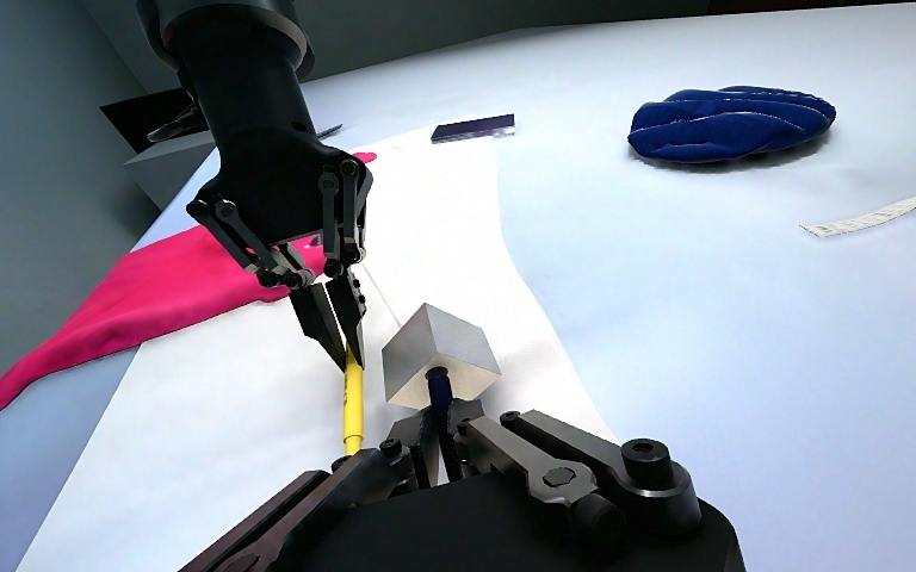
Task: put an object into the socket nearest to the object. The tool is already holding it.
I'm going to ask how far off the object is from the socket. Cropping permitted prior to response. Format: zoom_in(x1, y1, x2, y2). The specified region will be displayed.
zoom_in(370, 350, 500, 480)
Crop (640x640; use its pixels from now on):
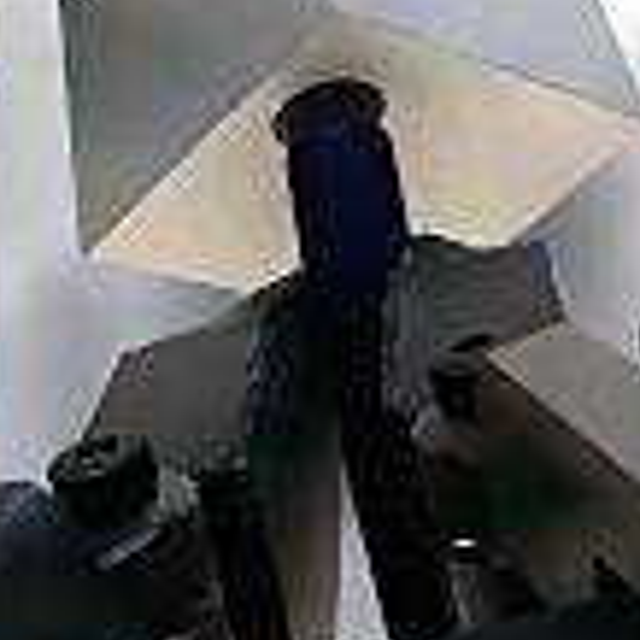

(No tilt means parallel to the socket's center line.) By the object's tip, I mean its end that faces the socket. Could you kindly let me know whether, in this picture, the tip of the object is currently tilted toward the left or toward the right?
The tip is tilted toward the right.

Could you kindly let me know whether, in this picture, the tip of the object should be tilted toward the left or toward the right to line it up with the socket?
The tip should be tilted toward the left.

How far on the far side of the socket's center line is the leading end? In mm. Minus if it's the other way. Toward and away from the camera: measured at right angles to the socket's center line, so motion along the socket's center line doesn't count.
-1.5

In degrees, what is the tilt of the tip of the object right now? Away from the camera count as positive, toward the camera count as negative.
-20°

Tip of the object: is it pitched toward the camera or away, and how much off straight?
Toward, 20°

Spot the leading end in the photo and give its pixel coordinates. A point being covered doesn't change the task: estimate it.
[336, 139]

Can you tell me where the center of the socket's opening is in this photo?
[329, 116]

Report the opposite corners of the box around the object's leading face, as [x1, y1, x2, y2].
[282, 121, 389, 157]

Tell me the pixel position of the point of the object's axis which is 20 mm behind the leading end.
[374, 348]

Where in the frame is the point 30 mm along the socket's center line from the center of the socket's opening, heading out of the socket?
[395, 392]

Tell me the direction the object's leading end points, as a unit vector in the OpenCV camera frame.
[-0.21, -0.85, 0.49]

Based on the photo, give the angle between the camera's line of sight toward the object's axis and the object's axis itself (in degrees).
76 degrees

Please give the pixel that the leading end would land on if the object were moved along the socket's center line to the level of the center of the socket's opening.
[328, 107]

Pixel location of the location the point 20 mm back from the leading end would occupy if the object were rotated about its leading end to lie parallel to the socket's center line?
[379, 321]
